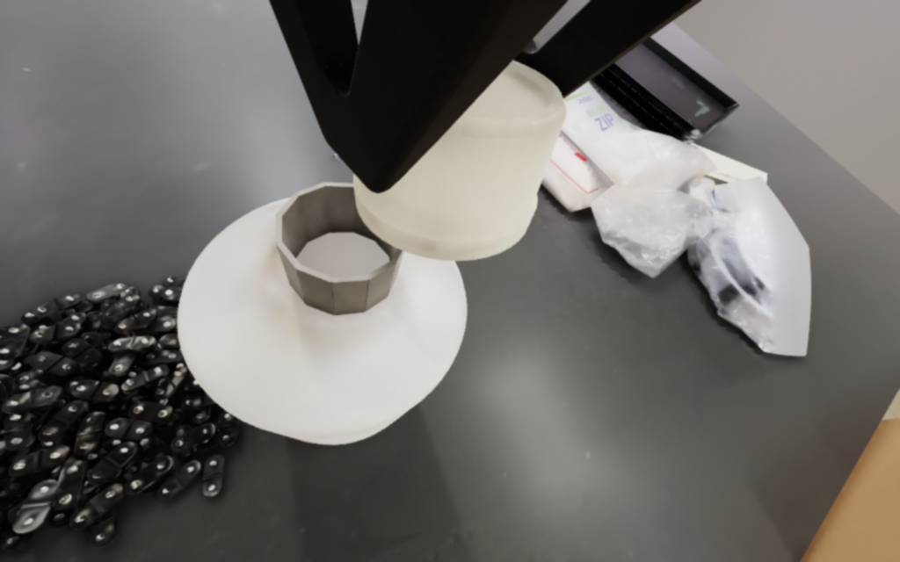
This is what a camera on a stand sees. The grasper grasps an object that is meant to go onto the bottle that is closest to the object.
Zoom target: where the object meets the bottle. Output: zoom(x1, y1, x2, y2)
zoom(160, 0, 620, 460)
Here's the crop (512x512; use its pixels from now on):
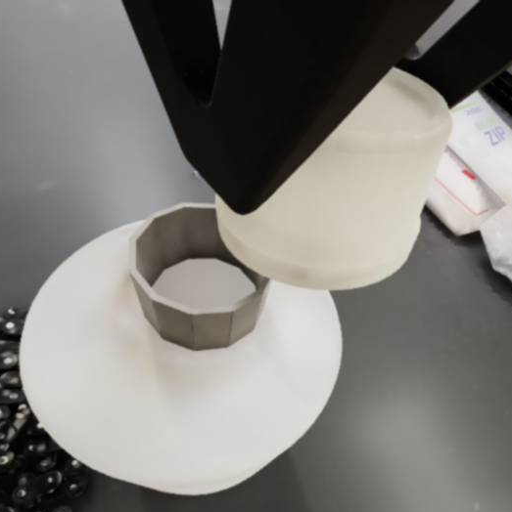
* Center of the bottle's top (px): [205, 253]
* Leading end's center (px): [318, 223]
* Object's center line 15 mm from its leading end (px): [329, 154]
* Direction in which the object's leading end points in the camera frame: [-0.14, 0.61, 0.78]
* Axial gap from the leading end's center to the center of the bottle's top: 15.9 mm
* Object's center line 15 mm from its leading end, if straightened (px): [341, 164]
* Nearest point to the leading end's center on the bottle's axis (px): [205, 202]
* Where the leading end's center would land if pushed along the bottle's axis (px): [300, 267]
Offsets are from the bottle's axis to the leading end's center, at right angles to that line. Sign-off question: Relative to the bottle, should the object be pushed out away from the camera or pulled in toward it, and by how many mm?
In toward the camera, 1.9 mm
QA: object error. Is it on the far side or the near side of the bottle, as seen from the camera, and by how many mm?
Far side, 1.9 mm
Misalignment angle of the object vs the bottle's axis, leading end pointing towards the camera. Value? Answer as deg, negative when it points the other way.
8
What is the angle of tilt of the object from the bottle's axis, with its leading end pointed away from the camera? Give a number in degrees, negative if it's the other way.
-8
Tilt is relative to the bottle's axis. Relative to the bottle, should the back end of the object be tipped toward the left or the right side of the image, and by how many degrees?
Toward the right side, 9 degrees
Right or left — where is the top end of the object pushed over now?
It is pushed over to the left.
